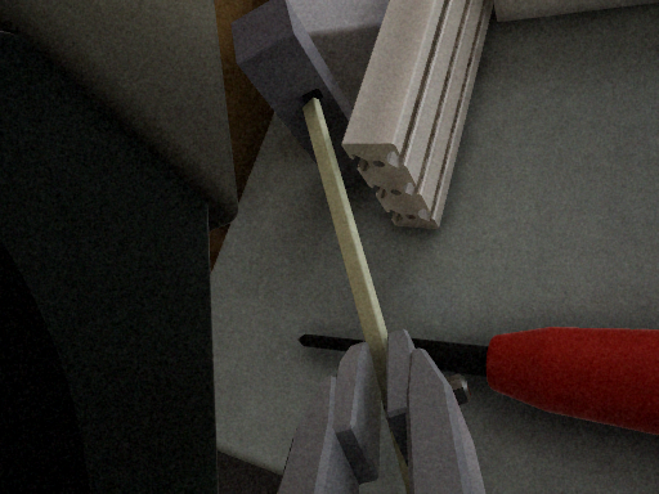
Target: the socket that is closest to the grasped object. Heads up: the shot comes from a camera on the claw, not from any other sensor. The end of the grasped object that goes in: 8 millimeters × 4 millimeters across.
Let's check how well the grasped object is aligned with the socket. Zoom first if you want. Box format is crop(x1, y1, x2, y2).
crop(240, 40, 370, 170)
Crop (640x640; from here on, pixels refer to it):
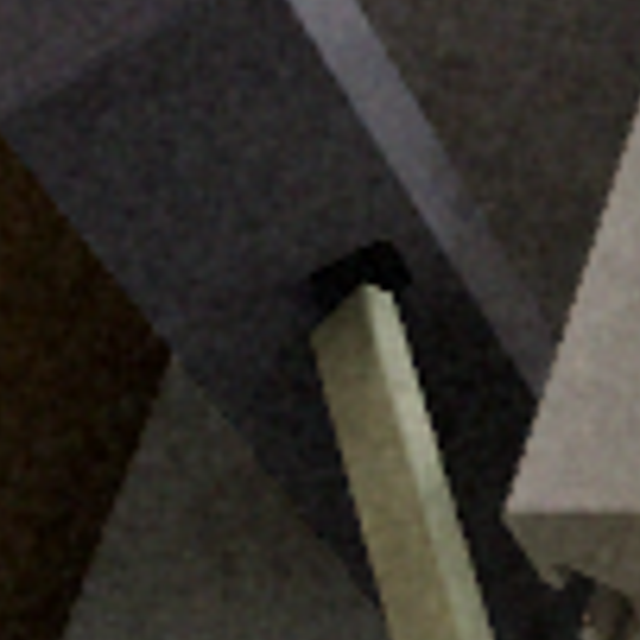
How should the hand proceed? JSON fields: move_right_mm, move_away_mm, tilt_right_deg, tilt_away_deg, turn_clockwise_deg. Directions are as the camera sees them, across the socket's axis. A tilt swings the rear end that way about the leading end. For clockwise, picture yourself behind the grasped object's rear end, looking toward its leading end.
{"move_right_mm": 0.6, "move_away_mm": -0.9, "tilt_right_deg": -1, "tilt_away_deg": -6, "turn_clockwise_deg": 24}
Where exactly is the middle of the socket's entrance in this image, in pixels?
[350, 286]
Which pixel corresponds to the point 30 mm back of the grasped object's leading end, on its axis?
[426, 584]
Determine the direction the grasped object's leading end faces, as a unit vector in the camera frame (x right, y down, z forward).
[-0.23, -0.87, 0.44]
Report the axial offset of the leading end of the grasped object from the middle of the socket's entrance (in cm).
0.2 cm
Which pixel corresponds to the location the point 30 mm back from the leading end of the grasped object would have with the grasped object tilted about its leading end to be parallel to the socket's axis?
[412, 561]
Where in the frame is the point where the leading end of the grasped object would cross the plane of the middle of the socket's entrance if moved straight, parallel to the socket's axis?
[345, 295]
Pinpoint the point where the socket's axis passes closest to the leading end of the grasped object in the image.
[354, 303]
